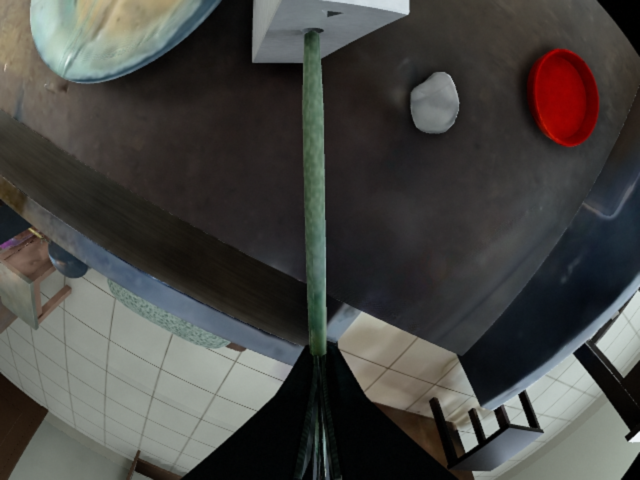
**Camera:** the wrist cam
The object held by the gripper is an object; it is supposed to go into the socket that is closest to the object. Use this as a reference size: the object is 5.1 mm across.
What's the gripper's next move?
Tilt the object's rear end 9° further from the camera, pivoting on its leading end. Then guide it straight in.
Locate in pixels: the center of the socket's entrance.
[312, 30]
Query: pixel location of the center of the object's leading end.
[311, 31]
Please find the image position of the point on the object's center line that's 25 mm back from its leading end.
[313, 122]
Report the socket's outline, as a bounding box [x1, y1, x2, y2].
[301, 27, 324, 33]
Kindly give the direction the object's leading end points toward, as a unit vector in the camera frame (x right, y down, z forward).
[-0.02, -0.97, -0.25]
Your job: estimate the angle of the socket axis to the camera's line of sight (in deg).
74
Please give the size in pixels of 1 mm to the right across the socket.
3.9
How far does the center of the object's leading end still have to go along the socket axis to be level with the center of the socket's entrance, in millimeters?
0.3 mm
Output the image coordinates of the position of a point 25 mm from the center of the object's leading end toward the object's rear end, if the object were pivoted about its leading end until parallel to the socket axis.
[311, 123]
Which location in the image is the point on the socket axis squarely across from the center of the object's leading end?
[312, 31]
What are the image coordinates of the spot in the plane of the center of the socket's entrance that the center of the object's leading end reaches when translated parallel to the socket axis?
[311, 30]
